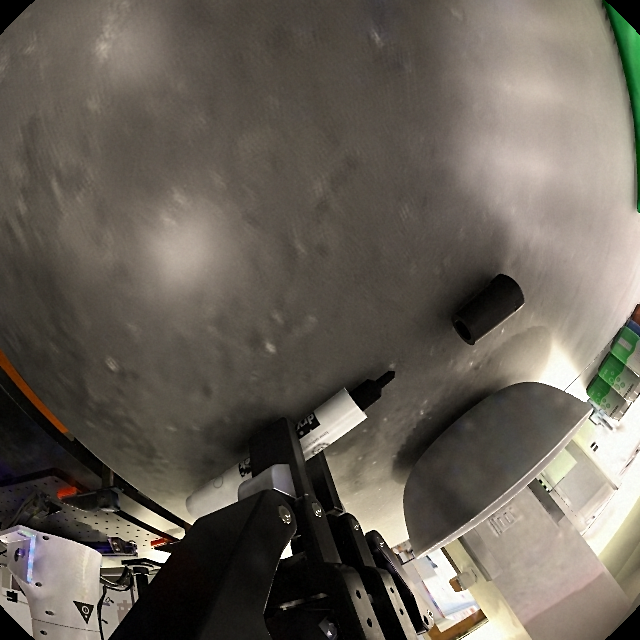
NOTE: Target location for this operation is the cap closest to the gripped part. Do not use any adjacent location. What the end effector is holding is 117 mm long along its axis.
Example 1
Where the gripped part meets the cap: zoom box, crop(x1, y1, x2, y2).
crop(320, 280, 520, 480)
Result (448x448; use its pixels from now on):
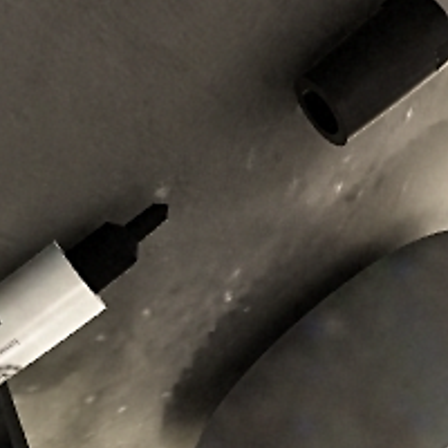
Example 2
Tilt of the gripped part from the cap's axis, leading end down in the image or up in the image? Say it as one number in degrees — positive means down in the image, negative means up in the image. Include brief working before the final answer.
Leading end at (168, 204)
30 mm back along its center line: (41, 303)
If it were straight, that would be at (34, 292)
The difference has a component of 12.9 px down in the image
At about 5.29 px/mm, that's 12.9 / 5.29 = 2.4 mm
Its tail end leans asin(2.4 / 30) = 5° that way, so its leading end points up in the image
=> -5
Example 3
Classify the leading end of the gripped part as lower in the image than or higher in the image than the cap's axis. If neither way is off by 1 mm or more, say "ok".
higher
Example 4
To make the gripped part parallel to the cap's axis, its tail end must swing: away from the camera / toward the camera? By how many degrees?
away, 1°
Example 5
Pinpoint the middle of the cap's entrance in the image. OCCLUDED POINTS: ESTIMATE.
(320, 112)
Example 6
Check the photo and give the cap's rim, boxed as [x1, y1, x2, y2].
[302, 88, 338, 134]
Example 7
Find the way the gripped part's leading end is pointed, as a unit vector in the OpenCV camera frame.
[0.79, -0.61, 0.03]
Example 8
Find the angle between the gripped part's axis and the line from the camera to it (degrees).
83°
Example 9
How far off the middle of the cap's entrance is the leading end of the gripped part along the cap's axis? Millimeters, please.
34.2 mm
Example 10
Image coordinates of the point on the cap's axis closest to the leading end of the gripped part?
(178, 216)
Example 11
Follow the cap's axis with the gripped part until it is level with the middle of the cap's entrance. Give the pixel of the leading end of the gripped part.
(308, 102)
